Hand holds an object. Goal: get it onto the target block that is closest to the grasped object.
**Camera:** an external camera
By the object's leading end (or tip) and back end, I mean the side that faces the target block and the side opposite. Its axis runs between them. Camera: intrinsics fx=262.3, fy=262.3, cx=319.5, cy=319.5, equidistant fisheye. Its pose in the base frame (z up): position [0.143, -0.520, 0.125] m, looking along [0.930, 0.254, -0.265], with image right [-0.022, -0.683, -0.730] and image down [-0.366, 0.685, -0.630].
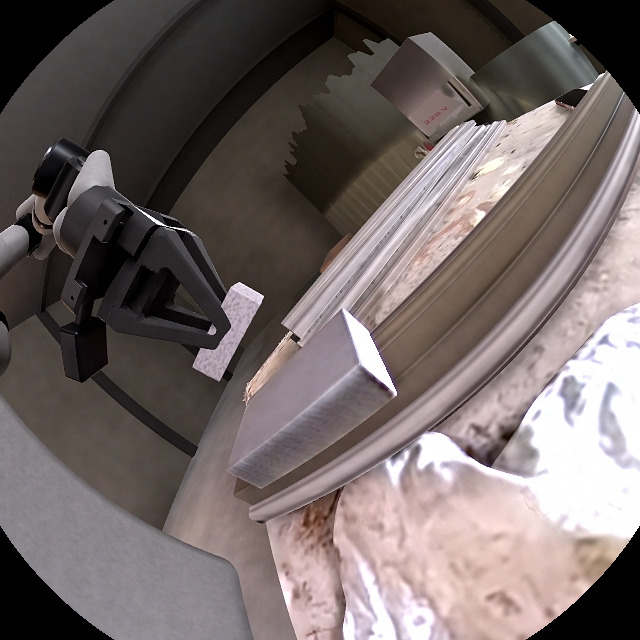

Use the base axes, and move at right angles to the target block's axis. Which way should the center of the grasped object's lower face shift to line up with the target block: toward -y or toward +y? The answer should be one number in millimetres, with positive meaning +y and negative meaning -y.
-9

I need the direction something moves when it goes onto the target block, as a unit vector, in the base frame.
[0.00, 0.00, -1.00]

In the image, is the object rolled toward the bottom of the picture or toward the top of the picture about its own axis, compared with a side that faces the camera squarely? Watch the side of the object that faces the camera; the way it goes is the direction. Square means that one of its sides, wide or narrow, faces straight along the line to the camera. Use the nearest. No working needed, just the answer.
Down

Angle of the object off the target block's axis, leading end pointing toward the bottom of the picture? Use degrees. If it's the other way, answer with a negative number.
-10

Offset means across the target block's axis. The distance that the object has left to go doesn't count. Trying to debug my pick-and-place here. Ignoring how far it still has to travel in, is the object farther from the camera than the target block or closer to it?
Farther

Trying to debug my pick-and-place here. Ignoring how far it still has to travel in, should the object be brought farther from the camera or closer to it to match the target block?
Closer

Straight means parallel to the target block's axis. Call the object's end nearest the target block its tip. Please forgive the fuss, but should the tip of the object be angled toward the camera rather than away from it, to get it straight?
No

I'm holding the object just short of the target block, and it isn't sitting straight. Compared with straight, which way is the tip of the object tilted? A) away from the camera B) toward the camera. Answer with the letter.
B

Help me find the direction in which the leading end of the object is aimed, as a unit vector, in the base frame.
[0.03, -0.18, -0.98]

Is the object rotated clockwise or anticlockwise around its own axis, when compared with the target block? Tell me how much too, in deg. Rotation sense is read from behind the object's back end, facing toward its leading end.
Anticlockwise, 11°

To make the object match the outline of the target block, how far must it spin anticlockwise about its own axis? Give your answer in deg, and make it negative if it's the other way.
-11

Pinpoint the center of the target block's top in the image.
(284, 387)

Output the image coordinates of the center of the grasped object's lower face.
(241, 337)

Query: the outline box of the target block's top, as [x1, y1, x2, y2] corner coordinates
[224, 305, 360, 472]

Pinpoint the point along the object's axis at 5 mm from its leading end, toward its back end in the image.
(235, 334)

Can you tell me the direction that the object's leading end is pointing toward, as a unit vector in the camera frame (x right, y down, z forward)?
[0.84, 0.48, 0.25]

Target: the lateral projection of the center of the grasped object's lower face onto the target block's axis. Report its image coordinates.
(236, 351)

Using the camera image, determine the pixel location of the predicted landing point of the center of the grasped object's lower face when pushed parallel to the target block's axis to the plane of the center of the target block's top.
(281, 368)
